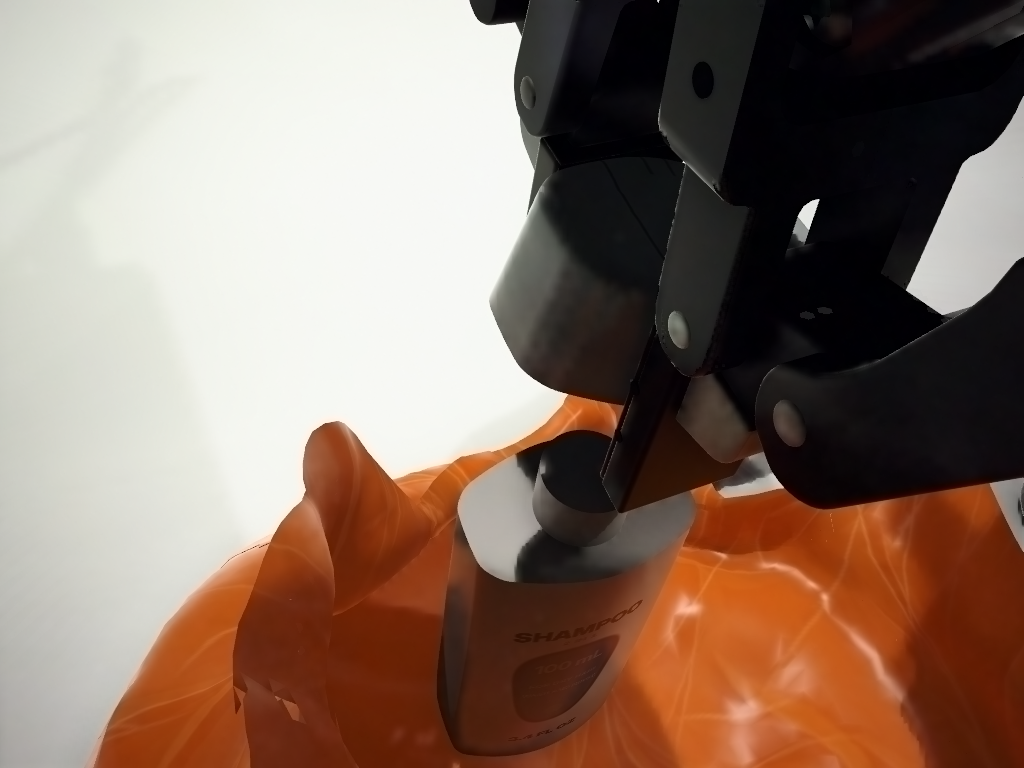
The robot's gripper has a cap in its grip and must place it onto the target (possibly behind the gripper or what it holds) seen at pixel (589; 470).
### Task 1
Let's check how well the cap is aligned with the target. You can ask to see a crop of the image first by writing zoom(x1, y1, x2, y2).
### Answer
zoom(440, 140, 840, 540)
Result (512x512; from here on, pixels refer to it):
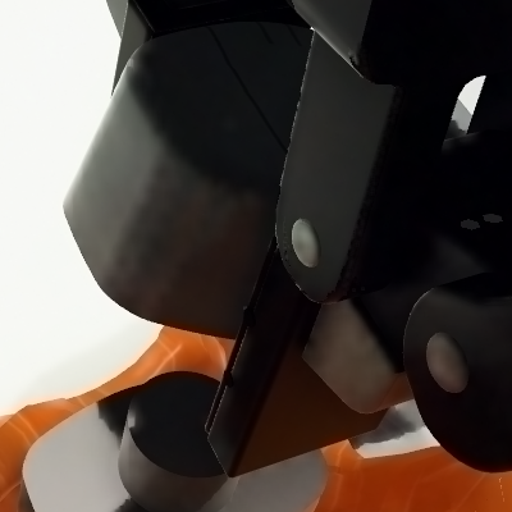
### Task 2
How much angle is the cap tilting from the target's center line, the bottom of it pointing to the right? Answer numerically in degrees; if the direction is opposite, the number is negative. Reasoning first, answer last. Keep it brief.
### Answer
Bottom at (243, 243)
10 mm back along its center line: (282, 183)
If it were straight, that would be at (261, 182)
The difference has a component of 20.5 px to the right
At about 8.94 px/mm, that's 20.5 / 8.94 = 2.3 mm
Its top leans asin(2.3 / 10) = 13° that way, so its bottom points to the left
=> -13
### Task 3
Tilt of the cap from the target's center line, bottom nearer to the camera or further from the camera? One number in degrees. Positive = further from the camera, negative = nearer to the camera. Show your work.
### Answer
If it were straight, the cap would be seen about 46° from end-on
It's seen about 54° from end-on
Its top leans 54 - 46 = 8° further from the camera, so its bottom points nearer to the camera
=> -8
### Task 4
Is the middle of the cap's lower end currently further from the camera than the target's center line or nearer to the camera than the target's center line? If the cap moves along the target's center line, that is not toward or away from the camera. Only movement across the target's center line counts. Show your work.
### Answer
Bottom at (243, 243), target at (190, 422)
Gap along the axis ≈ 34.0 mm
Pushed straight on, it lands at (194, 409)
Its miss has a component of 13.9 px further from the camera
Scale that way ≈ 5.72 px/mm
Offset = 13.9 / 5.72 = 2.4 mm
=> Further
